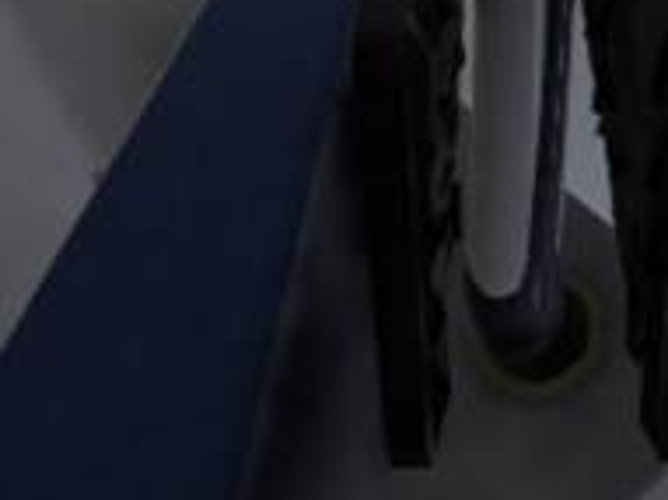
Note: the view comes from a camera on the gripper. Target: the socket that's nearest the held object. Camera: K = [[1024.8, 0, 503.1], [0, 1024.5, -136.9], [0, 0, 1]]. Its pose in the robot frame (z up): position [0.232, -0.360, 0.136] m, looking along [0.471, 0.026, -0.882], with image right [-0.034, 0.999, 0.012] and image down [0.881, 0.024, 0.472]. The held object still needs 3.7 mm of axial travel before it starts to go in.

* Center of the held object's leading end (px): (513, 330)
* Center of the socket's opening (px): (536, 330)
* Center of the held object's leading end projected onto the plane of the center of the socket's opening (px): (521, 353)
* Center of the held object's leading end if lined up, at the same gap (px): (527, 307)

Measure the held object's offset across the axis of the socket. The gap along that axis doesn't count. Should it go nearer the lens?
No

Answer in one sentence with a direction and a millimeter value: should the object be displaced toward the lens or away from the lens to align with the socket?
It should be displaced 2 mm away from the lens.

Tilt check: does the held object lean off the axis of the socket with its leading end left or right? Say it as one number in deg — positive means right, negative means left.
-15

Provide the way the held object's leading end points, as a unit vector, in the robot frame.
[1.00, 0.03, 0.06]

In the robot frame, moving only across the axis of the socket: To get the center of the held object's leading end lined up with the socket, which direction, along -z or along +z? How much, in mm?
-z, 2 mm

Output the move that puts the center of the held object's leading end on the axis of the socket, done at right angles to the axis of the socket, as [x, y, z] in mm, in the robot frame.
[-0.5, 1.6, -2.5]

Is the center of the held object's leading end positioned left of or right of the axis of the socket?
Left

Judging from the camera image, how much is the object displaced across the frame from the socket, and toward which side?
2 mm toward the left

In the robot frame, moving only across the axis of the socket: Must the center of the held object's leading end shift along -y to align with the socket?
No
